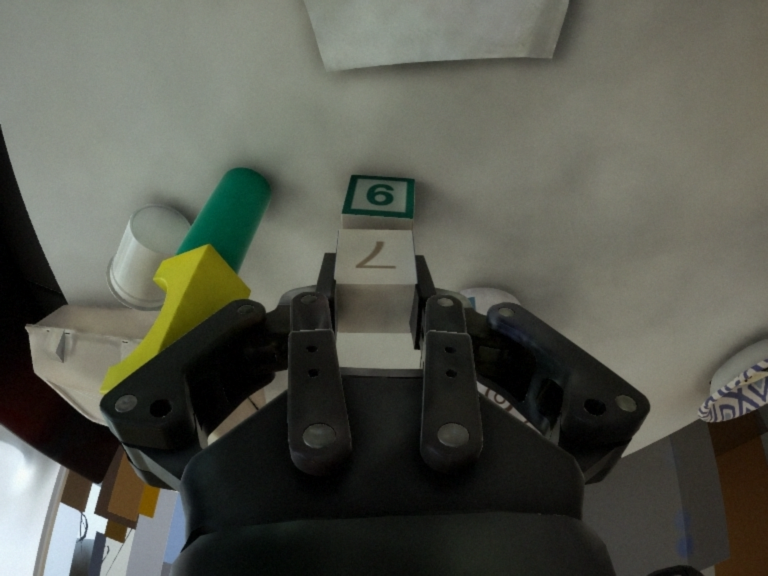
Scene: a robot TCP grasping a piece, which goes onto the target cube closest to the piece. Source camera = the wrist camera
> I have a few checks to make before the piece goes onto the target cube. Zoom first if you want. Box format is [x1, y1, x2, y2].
[260, 170, 440, 350]
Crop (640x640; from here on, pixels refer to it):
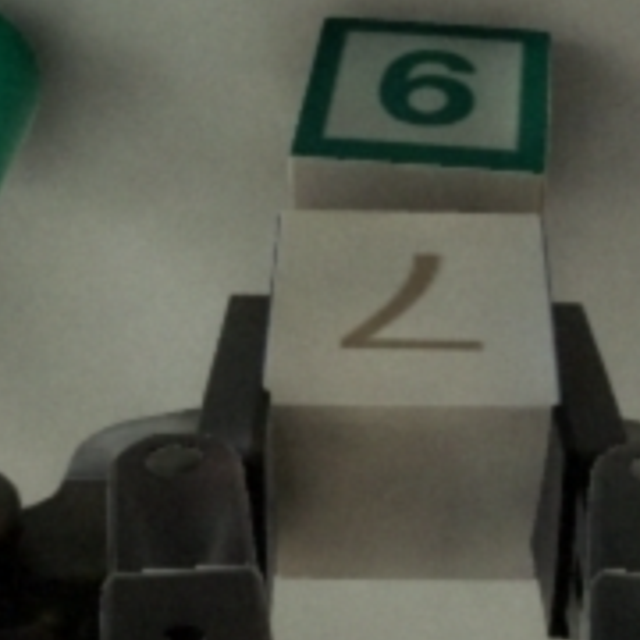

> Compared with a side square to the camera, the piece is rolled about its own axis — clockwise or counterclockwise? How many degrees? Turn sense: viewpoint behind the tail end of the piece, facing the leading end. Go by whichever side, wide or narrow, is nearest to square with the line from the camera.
Clockwise, 1.2°

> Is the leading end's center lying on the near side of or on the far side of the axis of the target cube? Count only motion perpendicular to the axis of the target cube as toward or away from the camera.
Far side

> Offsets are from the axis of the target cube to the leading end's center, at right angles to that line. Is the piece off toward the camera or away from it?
away

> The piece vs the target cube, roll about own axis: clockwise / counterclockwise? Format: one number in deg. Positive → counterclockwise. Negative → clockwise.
-0.4

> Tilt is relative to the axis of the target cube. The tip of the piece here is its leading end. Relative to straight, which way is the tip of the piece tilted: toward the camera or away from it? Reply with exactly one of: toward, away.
away

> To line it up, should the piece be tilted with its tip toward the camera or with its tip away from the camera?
Tilt it 1.9° with its tip toward the camera.

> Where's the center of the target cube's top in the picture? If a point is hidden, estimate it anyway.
[414, 258]

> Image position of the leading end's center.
[408, 305]

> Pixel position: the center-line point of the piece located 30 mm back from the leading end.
[408, 500]

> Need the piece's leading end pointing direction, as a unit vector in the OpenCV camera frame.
[-0.02, -0.74, 0.67]

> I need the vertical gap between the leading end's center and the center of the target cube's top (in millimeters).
5.7 mm

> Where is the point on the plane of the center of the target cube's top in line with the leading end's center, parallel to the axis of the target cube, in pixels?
[412, 272]

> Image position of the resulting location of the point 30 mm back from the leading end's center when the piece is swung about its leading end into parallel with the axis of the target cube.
[382, 503]
